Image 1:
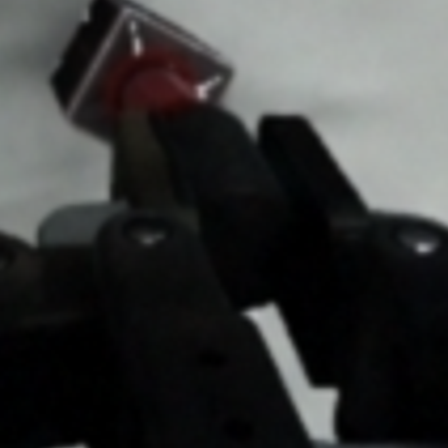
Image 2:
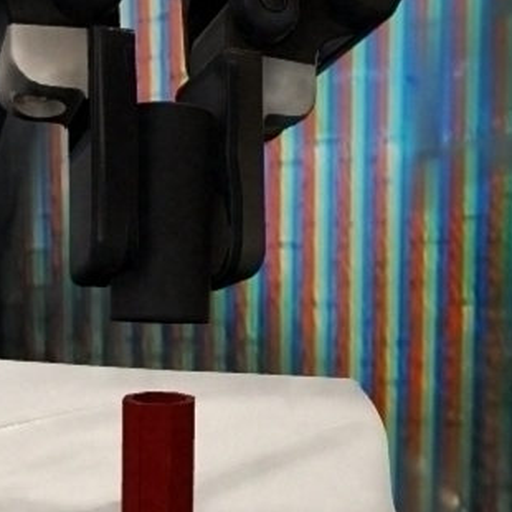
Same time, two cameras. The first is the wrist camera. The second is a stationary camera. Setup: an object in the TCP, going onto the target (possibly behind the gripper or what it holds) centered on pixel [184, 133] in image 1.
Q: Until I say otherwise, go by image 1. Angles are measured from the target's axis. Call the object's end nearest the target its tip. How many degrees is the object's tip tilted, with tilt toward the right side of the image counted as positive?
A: 4°
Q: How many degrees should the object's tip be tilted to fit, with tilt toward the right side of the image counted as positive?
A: -4°
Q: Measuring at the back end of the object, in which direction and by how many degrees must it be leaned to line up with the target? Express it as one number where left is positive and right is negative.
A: -4°
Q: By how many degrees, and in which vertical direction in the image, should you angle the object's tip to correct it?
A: 6° down
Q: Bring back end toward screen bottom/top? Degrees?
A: Toward screen top, 6°
